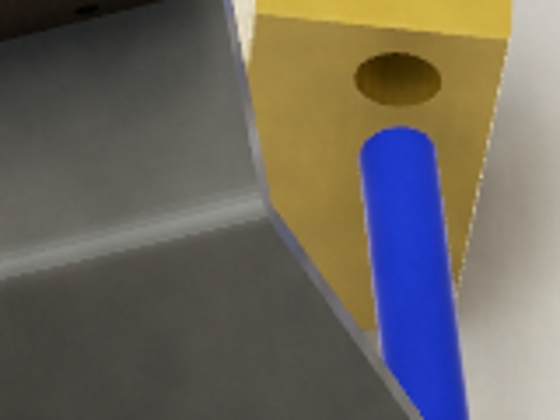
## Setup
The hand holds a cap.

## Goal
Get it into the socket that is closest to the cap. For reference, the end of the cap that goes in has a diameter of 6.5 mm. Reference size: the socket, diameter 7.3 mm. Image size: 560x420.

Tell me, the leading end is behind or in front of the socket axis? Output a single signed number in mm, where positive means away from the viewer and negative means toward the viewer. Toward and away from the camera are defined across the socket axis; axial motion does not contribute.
1.6
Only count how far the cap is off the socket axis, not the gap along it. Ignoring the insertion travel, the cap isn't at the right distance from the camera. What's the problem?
It's too far from the camera.
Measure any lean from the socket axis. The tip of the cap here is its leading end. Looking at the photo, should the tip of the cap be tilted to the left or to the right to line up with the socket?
To the right.
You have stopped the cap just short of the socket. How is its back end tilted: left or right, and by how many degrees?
Right, 7.8°
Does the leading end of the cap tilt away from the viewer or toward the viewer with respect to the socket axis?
away
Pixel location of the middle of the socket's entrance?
(397, 80)
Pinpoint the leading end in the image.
(396, 150)
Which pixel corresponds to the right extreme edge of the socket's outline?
(441, 82)
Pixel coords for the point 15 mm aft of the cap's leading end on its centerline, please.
(413, 290)
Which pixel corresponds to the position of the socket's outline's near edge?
(399, 52)
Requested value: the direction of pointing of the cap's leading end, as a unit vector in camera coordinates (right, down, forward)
[-0.10, -0.76, 0.64]
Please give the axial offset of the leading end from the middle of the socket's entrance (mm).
6.2
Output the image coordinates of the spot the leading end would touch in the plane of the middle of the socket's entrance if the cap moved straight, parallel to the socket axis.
(400, 91)
